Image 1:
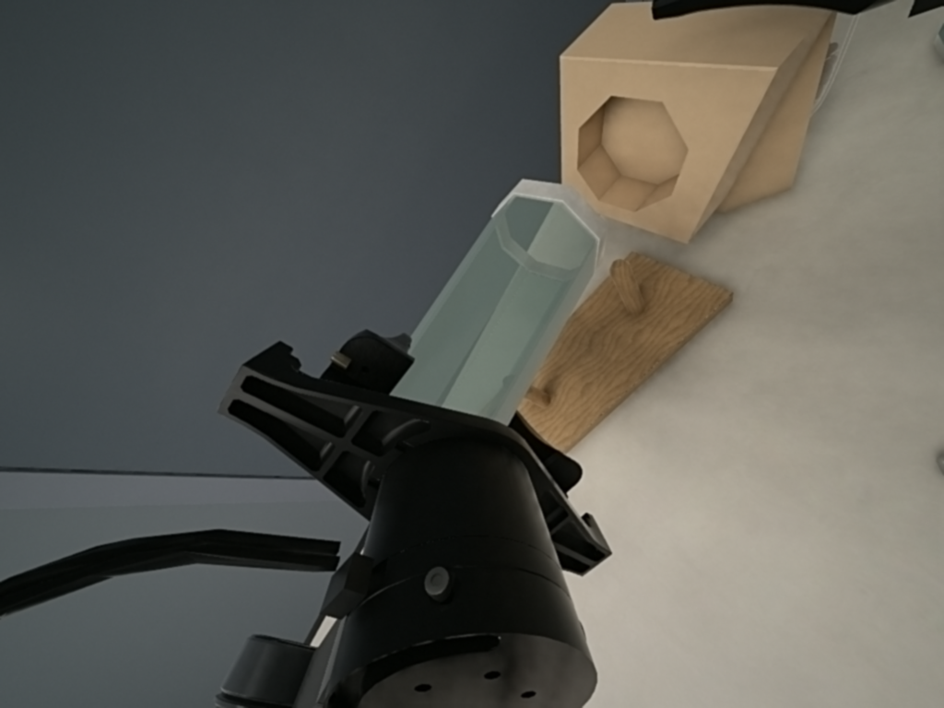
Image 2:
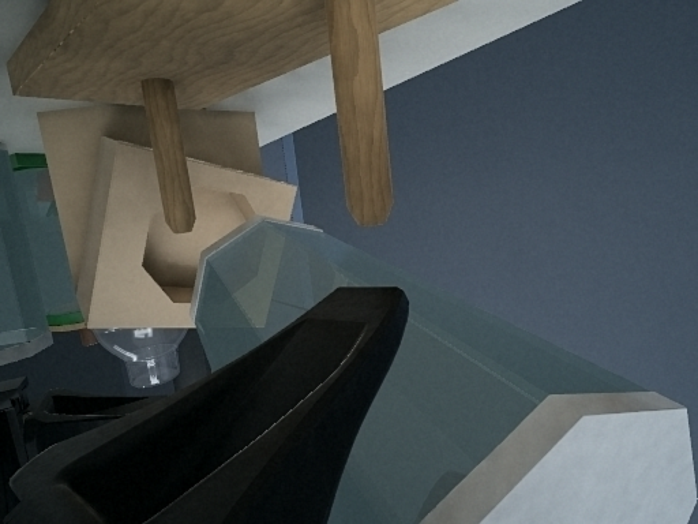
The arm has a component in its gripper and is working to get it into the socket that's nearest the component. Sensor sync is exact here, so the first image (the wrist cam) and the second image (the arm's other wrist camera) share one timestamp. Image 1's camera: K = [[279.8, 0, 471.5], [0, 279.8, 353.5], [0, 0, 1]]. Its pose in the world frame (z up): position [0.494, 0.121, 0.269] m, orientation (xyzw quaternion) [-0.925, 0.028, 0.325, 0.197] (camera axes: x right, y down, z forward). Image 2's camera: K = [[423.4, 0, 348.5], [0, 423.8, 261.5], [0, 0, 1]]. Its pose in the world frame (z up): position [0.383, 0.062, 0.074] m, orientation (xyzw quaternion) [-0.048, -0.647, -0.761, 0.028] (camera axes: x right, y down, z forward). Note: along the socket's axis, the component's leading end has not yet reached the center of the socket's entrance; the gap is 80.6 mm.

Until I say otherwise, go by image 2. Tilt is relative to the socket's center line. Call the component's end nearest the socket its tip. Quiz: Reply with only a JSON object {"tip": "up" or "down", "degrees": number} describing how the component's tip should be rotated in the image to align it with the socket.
{"tip": "up", "degrees": 3}
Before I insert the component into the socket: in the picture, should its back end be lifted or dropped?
Dropped
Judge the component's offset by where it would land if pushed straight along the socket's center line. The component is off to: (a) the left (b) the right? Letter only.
b
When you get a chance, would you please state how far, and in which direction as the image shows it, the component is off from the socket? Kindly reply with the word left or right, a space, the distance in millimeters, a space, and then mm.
right 4.4 mm
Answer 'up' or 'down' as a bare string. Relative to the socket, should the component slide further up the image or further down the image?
up
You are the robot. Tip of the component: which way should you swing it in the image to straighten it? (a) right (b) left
b
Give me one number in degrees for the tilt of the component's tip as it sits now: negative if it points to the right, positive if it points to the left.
-10°
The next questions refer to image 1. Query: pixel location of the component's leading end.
(550, 231)
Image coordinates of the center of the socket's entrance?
(624, 161)
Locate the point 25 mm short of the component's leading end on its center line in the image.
(533, 258)
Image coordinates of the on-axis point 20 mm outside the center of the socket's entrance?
(607, 179)
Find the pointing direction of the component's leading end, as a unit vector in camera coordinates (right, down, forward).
[0.52, -0.83, 0.18]
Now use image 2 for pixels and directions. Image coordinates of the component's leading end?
(270, 290)
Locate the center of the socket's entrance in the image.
(209, 248)
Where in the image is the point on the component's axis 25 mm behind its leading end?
(285, 306)
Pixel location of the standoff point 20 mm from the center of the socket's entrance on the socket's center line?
(220, 256)
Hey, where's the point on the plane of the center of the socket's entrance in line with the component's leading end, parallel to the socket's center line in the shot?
(216, 252)
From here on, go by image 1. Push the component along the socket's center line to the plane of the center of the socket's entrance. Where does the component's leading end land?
(617, 156)
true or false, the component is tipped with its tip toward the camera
false
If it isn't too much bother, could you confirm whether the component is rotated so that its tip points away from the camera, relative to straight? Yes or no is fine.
Yes
